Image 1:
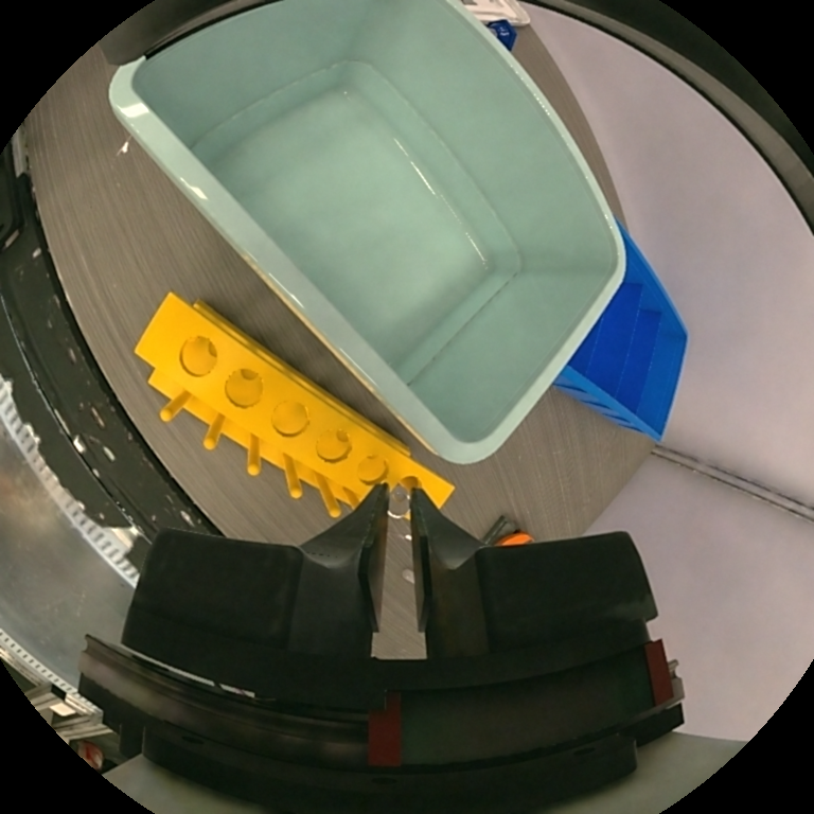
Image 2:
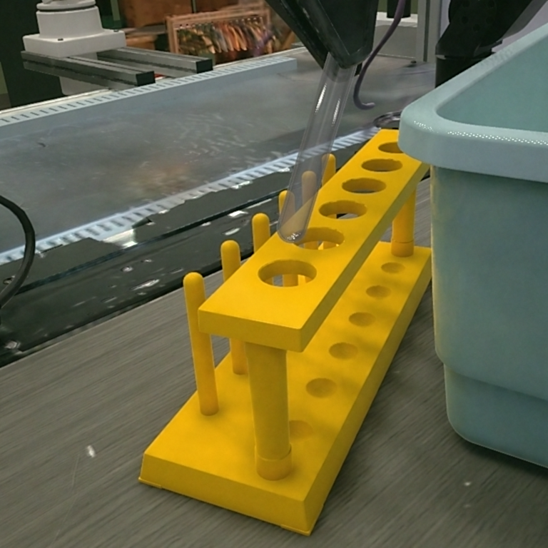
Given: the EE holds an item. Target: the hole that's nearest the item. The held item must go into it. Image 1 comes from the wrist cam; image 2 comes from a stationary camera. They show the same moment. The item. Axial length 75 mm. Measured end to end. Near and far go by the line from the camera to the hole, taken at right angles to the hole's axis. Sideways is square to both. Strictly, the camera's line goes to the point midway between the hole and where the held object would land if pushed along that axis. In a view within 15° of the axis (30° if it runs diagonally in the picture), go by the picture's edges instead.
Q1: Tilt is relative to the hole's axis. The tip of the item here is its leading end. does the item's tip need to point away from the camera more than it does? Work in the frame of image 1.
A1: no
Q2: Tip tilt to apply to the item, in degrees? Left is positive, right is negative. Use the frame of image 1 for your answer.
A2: +2°
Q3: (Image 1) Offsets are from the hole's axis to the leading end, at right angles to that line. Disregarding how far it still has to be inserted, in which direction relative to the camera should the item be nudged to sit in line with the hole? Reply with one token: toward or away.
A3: away
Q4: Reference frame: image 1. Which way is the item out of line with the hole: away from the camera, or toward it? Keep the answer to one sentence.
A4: It is out of line toward the camera.
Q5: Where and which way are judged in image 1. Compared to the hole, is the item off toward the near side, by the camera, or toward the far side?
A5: Toward the near side, 8 mm.
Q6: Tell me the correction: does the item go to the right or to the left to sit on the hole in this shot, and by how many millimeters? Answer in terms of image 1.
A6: To the right, 6 millimeters
